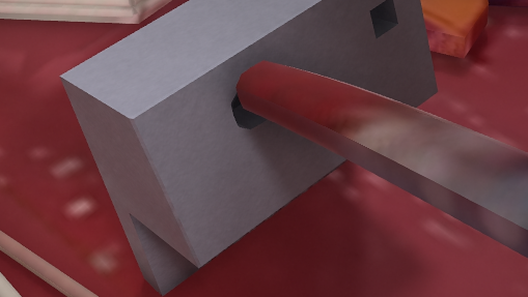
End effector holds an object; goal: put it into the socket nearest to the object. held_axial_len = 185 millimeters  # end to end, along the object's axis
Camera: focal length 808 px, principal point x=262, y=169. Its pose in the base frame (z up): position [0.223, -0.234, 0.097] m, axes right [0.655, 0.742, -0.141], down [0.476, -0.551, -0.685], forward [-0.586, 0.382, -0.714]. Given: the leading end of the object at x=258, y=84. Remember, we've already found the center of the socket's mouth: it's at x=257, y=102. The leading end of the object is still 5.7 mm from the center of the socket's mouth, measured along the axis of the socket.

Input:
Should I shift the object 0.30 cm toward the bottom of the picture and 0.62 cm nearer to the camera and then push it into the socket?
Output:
Not yet. That move goes the wrong way. Shift the object 0.30 cm toward the bottom of the picture and 0.62 cm further from the camera. Then slide it straight in.
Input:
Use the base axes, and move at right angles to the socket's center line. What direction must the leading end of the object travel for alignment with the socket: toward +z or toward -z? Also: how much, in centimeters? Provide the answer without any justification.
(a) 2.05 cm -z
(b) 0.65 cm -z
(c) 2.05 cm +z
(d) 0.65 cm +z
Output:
b
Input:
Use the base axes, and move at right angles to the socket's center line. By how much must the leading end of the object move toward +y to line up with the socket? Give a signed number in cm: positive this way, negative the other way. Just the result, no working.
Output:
+0.16
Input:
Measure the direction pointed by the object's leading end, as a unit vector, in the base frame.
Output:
[-0.97, 0.03, -0.23]
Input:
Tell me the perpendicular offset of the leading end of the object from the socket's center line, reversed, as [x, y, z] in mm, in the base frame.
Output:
[1.6, 1.6, -6.5]
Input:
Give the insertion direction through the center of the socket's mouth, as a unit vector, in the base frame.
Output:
[-0.97, 0.03, -0.22]
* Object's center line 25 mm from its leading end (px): x=348, y=123
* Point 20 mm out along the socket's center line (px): x=323, y=132
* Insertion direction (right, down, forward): [-0.58, -0.33, 0.74]
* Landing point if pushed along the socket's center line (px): x=240, y=77
